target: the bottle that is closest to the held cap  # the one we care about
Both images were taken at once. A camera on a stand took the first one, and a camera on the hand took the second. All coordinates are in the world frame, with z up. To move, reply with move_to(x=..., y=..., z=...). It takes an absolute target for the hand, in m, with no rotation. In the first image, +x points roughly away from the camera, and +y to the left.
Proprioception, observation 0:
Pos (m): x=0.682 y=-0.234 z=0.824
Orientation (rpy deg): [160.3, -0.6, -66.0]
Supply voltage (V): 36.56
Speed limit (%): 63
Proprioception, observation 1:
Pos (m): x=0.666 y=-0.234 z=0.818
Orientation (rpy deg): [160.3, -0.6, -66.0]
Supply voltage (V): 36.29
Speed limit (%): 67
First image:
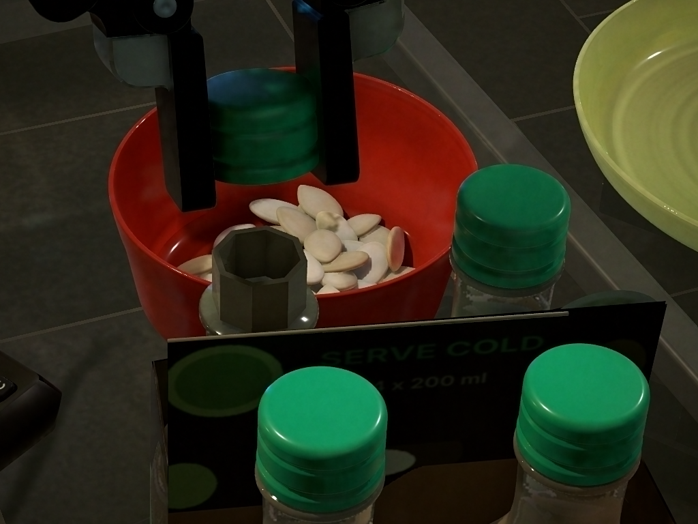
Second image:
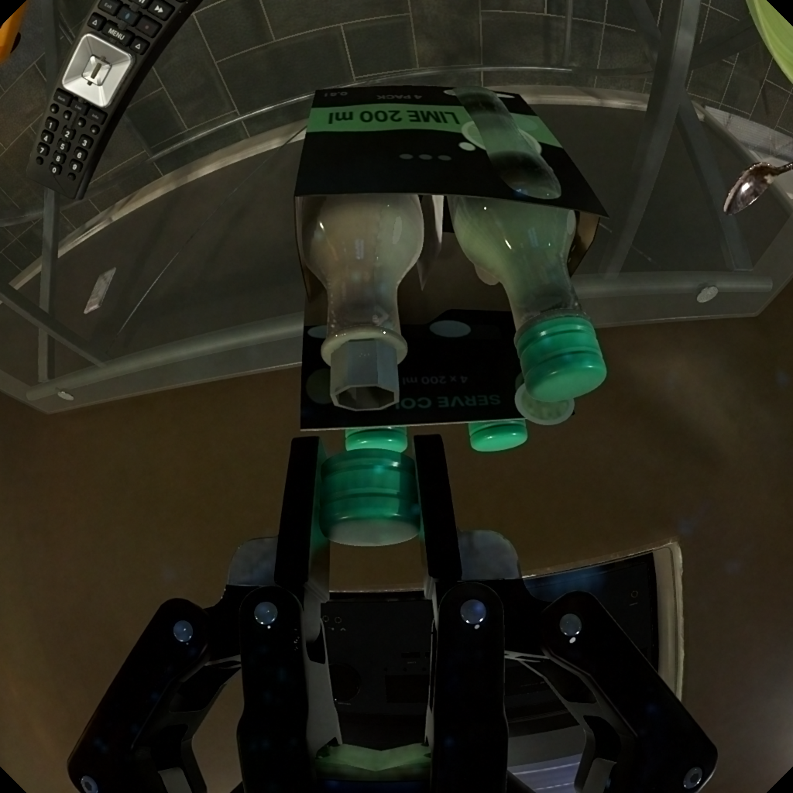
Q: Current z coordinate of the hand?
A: 0.818

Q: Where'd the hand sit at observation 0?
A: x=0.682 y=-0.234 z=0.824
